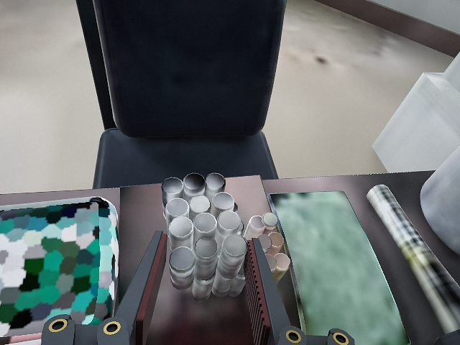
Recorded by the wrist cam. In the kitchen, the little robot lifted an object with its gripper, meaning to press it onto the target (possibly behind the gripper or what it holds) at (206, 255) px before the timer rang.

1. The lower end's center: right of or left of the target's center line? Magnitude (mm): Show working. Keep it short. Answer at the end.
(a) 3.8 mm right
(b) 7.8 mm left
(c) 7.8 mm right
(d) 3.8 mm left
Lower end at [199, 240], target at [206, 255]
Gap along the axis ≈ 48.2 mm
Pushed straight on, it lands at [196, 264]
Its miss has a component of 8.5 px left
Scale that way ≈ 1.09 px/mm
Offset = 8.5 / 1.09 = 7.8 mm
=> b
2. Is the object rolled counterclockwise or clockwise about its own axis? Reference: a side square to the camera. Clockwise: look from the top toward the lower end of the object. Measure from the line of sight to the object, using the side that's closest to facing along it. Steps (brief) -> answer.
Across its lower end, its midline runs from [166, 245] to [231, 235]
Square to the camera, that would run from [167, 238] to [232, 243]
So it's rolled about 14° counterclockwise
=> Counterclockwise
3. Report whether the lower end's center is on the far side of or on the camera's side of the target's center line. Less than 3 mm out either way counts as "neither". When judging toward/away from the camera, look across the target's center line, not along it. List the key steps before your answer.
Lower end at [199, 240], target at [206, 255]
Gap along the axis ≈ 48.2 mm
Pushed straight on, it lands at [196, 264]
Its miss has a component of 10.8 px towards the camera
Scale that way ≈ 1.05 px/mm
Offset = 10.8 / 1.05 = 10.3 mm
=> Camera's side
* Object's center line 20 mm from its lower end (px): [201, 228]
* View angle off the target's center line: 24°
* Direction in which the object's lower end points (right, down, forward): [-0.12, 0.62, 0.77]
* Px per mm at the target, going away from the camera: 1.0
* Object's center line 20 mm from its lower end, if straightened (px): [201, 228]
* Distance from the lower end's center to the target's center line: 12.8 mm
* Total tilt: 1°
